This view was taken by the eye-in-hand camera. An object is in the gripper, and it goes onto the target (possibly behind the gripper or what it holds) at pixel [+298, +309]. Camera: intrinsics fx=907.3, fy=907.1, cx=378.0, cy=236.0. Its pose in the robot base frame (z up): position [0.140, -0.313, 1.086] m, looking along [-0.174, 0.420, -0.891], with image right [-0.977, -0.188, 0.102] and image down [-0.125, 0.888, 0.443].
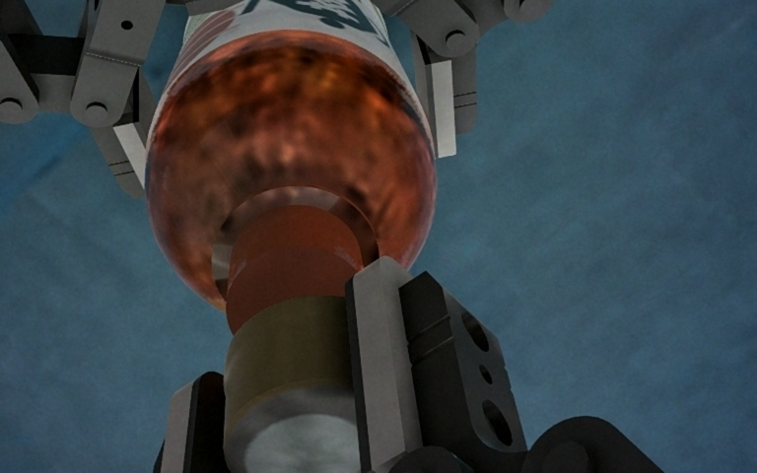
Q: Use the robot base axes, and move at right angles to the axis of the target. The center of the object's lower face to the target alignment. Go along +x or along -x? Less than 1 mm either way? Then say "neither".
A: +x
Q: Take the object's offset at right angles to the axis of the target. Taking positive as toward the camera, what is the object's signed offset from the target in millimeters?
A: -1.7 mm
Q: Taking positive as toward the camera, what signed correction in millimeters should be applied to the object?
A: +1.7 mm
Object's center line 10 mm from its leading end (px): [323, 413]
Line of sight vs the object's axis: 46°
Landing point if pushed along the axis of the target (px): [317, 316]
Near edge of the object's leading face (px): [317, 294]
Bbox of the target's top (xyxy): [226, 245, 369, 368]
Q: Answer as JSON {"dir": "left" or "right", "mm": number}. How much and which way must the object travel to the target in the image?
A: {"dir": "left", "mm": 3.3}
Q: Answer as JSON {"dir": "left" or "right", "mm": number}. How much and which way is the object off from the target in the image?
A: {"dir": "right", "mm": 3.3}
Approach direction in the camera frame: [-0.10, -0.44, 0.89]
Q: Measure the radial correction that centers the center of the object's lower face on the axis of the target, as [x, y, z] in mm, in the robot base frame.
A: [3.6, -1.0, 0.0]
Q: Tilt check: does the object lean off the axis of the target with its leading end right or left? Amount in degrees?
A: 2° right
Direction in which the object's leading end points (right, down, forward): [-0.07, -0.62, 0.78]
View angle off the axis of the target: 31°
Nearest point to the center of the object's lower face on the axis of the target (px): [300, 357]
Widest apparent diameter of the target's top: 144 px
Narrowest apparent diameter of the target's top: 122 px
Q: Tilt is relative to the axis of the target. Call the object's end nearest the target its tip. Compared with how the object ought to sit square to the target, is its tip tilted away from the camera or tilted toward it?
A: Toward it
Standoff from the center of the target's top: 15.1 mm
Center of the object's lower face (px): [321, 365]
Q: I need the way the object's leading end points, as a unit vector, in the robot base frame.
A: [0.01, -0.21, -0.98]
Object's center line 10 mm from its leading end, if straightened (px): [324, 402]
